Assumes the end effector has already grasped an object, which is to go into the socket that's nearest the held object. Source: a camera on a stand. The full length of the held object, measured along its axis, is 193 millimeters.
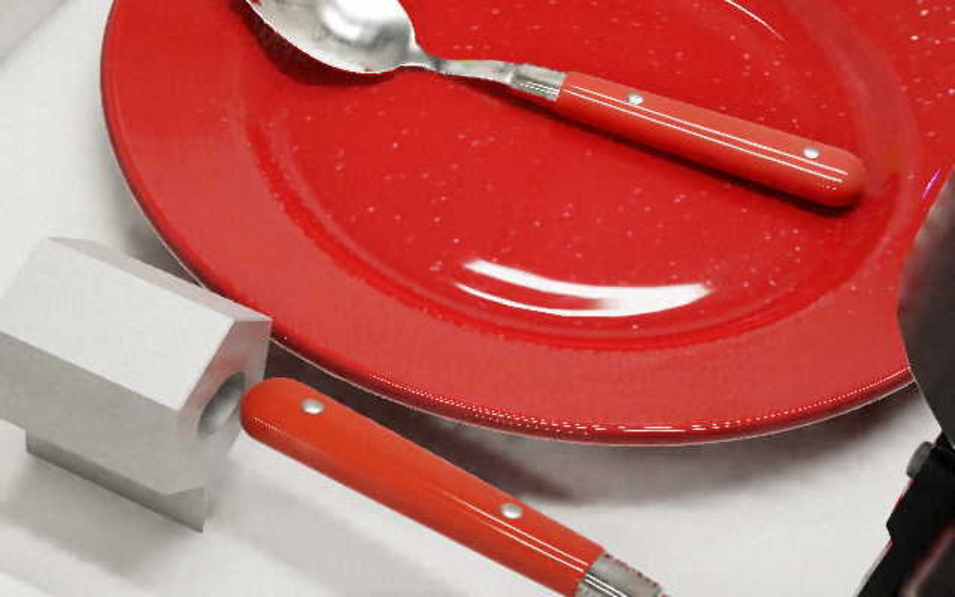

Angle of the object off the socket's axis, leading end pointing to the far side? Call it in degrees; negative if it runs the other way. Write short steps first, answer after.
If it were straight, the object would be seen about 71° from end-on
It's seen about 65° from end-on
Its back end leans 71 - 65 = 6° to the near side, so its leading end points to the far side
=> 6
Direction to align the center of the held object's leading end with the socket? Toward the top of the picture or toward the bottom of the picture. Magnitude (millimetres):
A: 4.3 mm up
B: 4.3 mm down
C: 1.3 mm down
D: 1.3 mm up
B
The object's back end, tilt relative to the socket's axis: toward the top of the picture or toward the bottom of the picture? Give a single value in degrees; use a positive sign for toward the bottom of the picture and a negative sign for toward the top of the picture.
3
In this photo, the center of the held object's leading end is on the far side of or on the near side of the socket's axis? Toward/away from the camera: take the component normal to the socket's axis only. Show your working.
Leading end at [246, 394], socket at [221, 405]
Gap along the axis ≈ 0.4 mm
Pushed straight in, it lands at [245, 394]
Its miss has a component of 16.7 px to the far side
Scale that way ≈ 1.49 px/mm
Offset = 16.7 / 1.49 = 11.2 mm
=> far side
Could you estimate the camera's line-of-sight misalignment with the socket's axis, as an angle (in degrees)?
71°
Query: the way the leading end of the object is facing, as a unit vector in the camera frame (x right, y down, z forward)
[-0.85, -0.40, 0.35]
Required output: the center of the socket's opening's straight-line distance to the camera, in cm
40.8 cm
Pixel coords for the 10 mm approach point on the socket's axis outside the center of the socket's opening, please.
[262, 423]
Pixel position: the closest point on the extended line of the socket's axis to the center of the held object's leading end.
[223, 406]
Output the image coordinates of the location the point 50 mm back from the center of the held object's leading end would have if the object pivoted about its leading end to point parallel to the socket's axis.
[449, 485]
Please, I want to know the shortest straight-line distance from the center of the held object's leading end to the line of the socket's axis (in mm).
12.0 mm
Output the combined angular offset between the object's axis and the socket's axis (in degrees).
7°
